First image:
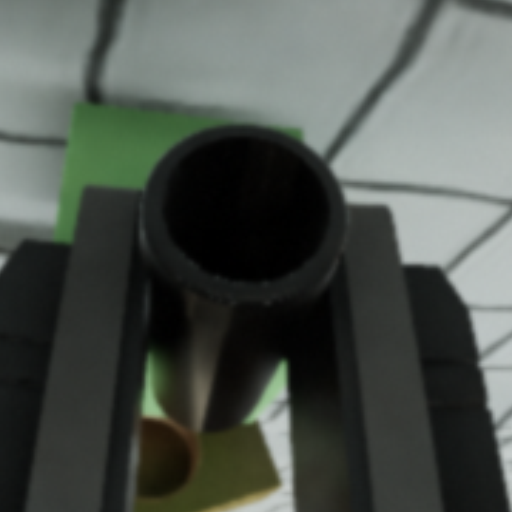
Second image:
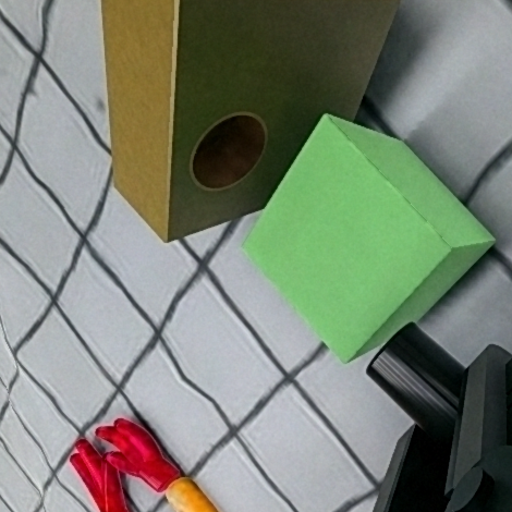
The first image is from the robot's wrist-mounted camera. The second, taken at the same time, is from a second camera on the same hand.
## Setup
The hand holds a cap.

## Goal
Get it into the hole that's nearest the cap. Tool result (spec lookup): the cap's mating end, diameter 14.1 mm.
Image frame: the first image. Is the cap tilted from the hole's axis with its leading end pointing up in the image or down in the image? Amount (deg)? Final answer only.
2 degrees down
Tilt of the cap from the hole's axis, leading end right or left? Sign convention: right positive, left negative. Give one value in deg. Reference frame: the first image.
+4
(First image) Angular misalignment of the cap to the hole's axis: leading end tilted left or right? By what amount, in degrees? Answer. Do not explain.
4 degrees right
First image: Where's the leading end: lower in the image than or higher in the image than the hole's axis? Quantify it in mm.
0.6 mm lower
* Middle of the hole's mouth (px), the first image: (149, 451)
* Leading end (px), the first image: (207, 380)
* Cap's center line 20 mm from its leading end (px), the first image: (220, 320)
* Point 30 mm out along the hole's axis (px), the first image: (165, 412)
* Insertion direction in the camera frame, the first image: [-0.14, 0.56, 0.82]
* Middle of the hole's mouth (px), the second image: (230, 153)
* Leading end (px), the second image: (388, 346)
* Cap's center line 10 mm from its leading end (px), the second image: (426, 381)
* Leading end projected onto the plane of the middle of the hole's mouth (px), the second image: (221, 167)
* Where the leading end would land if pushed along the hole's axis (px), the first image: (168, 455)
